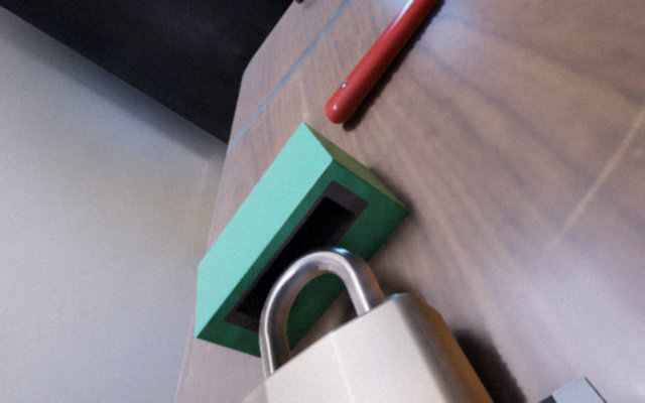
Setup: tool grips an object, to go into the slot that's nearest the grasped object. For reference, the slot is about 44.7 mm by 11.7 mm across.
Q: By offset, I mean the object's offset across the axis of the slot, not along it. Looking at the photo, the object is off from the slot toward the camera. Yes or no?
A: Yes

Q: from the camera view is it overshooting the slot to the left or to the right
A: to the right

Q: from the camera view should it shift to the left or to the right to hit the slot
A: to the left

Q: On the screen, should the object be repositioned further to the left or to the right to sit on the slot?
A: It should be repositioned further to the left.

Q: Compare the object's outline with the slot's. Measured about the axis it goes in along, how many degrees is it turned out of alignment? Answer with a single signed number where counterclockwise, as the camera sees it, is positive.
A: -9 degrees

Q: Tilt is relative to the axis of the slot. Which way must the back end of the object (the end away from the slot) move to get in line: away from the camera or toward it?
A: Toward it

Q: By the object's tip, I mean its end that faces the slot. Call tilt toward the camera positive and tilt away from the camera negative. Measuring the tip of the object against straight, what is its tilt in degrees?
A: +11°

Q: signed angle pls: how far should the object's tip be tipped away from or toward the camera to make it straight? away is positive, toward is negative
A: +11°
